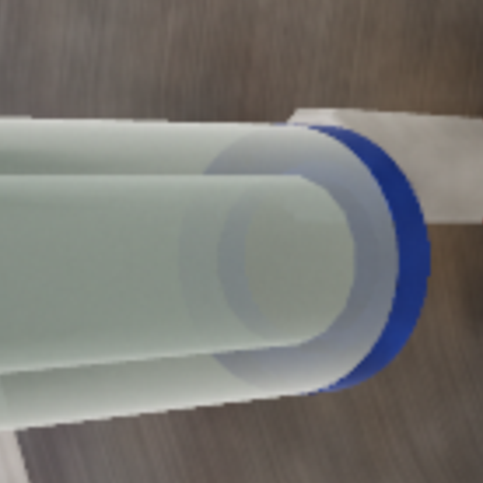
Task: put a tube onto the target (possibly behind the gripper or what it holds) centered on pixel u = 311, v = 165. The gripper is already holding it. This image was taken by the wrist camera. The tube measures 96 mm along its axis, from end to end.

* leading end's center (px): (318, 257)
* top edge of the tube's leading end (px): (319, 124)
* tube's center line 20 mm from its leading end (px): (202, 263)
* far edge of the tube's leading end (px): (212, 255)
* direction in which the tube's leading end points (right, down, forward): [0.50, 0.02, 0.86]
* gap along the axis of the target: 1.2 mm
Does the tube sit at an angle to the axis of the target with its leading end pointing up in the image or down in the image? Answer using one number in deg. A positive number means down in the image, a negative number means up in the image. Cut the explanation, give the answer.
-1
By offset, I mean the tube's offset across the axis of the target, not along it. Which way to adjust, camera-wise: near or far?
Far.
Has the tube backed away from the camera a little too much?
No
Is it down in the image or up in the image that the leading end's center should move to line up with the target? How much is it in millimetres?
9.7 mm up
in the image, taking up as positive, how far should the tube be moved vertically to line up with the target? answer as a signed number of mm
+9.7 mm
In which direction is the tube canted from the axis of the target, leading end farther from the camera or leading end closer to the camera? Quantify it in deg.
1° farther
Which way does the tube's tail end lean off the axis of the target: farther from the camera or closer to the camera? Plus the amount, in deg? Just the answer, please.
1° closer
